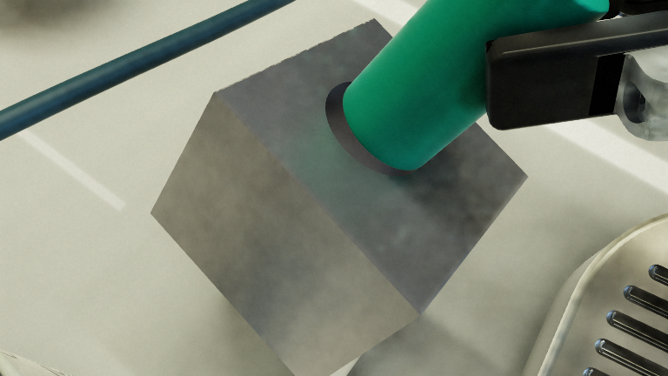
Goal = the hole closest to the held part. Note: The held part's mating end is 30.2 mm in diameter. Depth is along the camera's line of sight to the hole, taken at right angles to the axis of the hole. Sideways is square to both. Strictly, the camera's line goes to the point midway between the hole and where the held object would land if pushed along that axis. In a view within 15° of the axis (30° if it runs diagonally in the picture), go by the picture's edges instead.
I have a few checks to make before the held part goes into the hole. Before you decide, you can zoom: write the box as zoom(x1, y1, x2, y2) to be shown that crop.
zoom(280, 10, 580, 310)
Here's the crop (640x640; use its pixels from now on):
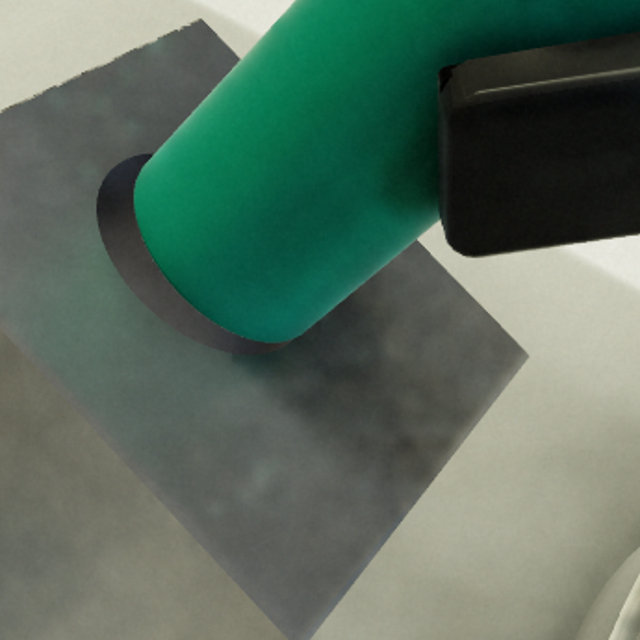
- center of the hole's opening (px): (206, 250)
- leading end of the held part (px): (225, 247)
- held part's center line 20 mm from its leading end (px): (325, 152)
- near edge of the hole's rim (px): (151, 311)
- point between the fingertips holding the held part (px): (420, 64)
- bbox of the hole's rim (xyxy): [96, 153, 308, 354]
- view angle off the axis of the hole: 53°
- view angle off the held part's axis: 56°
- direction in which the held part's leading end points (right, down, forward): [-0.55, 0.51, 0.67]
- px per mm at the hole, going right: 7.6
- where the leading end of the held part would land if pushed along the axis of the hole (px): (220, 253)
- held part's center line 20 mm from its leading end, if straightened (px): (315, 147)

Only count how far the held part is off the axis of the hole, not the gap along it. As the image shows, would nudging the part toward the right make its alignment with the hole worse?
Yes

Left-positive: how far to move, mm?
1.7 mm

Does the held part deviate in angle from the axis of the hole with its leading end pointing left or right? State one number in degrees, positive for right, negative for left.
-4

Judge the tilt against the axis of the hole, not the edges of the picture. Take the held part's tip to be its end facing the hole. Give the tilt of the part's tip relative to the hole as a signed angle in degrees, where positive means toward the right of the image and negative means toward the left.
-4°

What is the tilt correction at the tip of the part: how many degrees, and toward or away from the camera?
3° away from the camera

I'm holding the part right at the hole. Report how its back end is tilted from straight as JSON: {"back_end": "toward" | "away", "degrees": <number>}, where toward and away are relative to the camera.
{"back_end": "away", "degrees": 3}

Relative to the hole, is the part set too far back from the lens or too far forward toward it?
Too far back from the lens, 1.6 mm.

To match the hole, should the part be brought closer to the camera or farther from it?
Closer
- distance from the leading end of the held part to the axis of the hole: 2.3 mm
